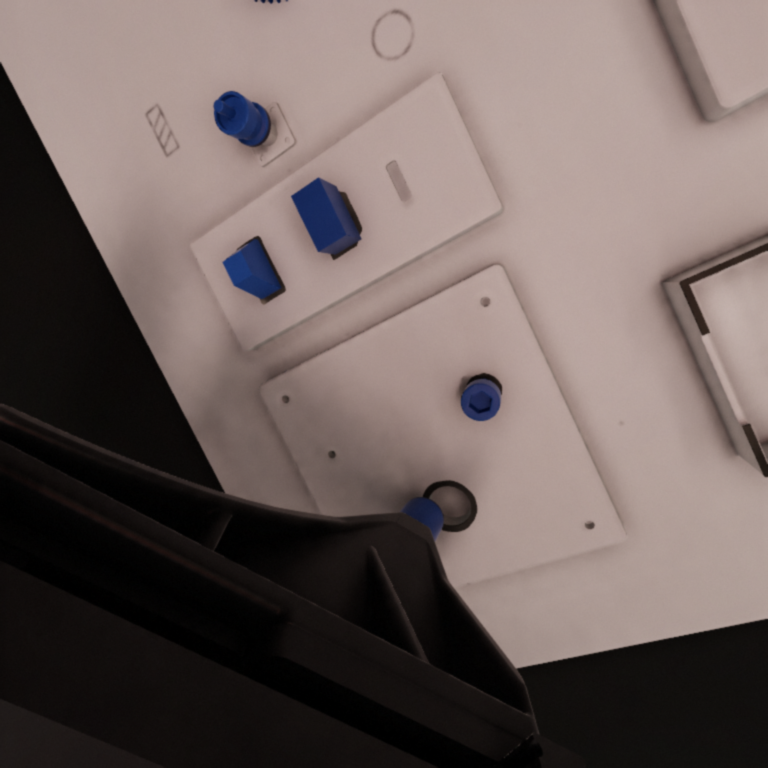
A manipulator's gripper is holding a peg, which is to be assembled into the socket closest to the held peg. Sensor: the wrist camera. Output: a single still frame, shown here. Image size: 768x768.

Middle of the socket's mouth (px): [449, 506]
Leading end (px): [423, 517]
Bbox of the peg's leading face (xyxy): [402, 496, 444, 537]
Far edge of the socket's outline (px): [442, 524]
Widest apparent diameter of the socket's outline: 44 px
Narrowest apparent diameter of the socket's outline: 39 px
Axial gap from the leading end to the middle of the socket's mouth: 11 mm
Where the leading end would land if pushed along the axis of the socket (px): [428, 504]
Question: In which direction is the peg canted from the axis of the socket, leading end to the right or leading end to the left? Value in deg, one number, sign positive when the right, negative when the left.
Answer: +4.1
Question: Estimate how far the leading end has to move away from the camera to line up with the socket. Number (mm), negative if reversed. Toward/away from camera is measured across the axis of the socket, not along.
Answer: -3
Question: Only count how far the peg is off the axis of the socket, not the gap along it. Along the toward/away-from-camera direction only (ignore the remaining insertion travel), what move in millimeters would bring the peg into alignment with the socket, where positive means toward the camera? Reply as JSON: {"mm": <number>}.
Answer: {"mm": 3}
